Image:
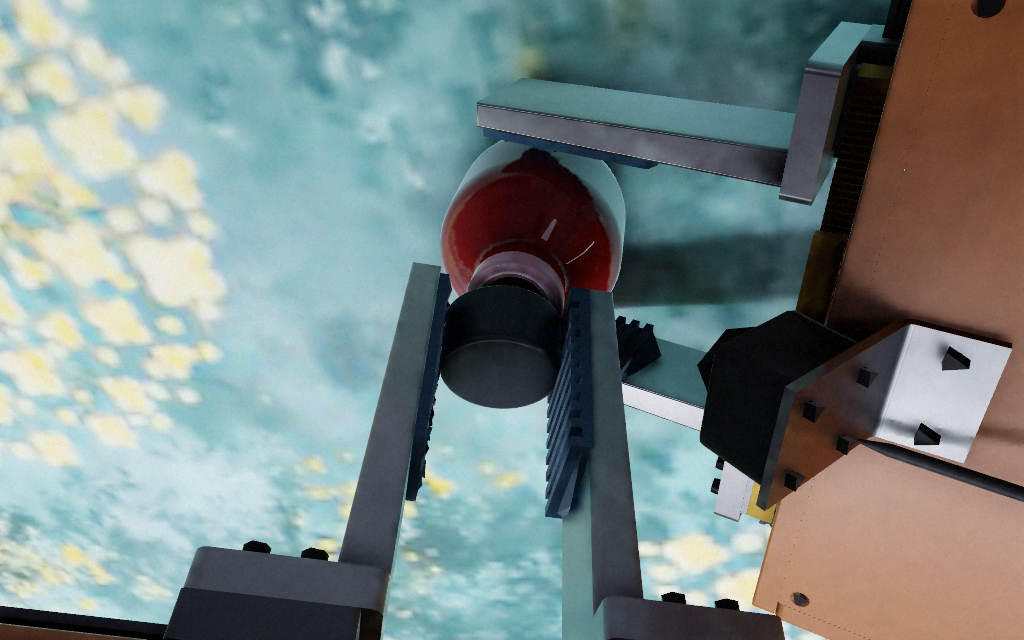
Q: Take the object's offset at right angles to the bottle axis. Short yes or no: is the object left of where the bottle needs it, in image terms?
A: Yes
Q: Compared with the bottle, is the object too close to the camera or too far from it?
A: Too far
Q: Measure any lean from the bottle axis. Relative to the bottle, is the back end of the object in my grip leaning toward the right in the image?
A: Yes
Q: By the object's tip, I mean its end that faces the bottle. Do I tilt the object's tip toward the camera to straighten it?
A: No.
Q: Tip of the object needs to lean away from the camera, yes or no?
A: Yes
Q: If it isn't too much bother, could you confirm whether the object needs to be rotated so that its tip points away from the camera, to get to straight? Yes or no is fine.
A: Yes
